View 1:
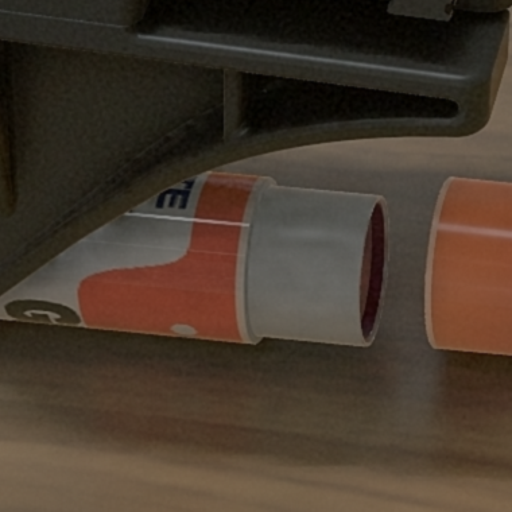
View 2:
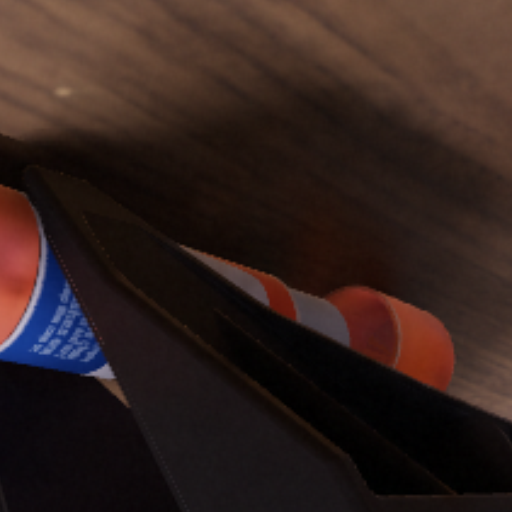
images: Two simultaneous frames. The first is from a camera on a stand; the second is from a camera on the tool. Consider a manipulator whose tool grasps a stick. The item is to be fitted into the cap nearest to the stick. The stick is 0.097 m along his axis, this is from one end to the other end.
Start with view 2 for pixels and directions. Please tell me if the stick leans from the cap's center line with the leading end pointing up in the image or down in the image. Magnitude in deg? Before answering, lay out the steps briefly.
Leading end at (305, 351)
50 mm back along its center line: (131, 307)
If it were straight, that would be at (134, 301)
The difference has a component of 6.7 px down in the image
At about 5.57 px/mm, that's 6.7 / 5.57 = 1.2 mm
Its tail end leans asin(1.2 / 50) = 1° that way, so its leading end points up in the image
Answer: Up, 1 deg
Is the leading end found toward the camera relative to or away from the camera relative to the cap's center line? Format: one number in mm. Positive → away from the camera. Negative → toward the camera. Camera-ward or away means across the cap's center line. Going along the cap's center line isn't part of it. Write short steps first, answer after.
View 2: leading end at (305, 351), cap at (346, 344)
View 1: leading end at (374, 271), cap at (442, 262)
Let g be the gap along the axis, d the offset away from view 2's camera, and s the offset downward in view 2
s ≈ 4.1 mm
In view 2 it looks 7.9 mm out along the axis: 0.61 g + 0.79 d - 0.01 s = 7.9
In view 1 it looks 10.5 mm out along the axis: 0.98 g + 0.19 s = 10.5
Solving: g = 9.9 mm, d = 2.4 mm
Answer: +2.4
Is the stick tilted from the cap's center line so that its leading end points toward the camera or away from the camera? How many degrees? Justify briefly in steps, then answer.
If it were straight, the stick would be seen about 40° from end-on
It's seen about 40° from end-on
Its tail end leans 40 - 40 = 0°
Answer: 0 deg
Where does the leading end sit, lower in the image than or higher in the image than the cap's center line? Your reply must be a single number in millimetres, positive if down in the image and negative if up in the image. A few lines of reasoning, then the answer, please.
Leading end at (305, 351), cap at (346, 344)
Gap along the axis ≈ 9.9 mm
Pushed straight in, it lands at (332, 359)
Its miss has a component of 18.4 px down in the image
Scale that way ≈ 4.45 px/mm
Offset = 18.4 / 4.45 = 4.1 mm
Answer: +4.1
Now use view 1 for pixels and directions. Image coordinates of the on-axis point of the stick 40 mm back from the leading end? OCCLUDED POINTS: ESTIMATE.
(129, 248)
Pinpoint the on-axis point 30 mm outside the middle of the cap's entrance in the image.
(259, 245)
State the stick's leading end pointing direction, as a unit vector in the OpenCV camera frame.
[0.98, 0.10, -0.18]
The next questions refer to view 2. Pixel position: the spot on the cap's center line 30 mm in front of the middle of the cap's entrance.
(258, 316)
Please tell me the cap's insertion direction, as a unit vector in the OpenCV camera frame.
[0.67, 0.20, 0.71]
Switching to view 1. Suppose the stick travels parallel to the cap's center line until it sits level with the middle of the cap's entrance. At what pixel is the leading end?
(435, 277)
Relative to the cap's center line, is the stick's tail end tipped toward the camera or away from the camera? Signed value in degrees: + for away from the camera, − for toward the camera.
-1
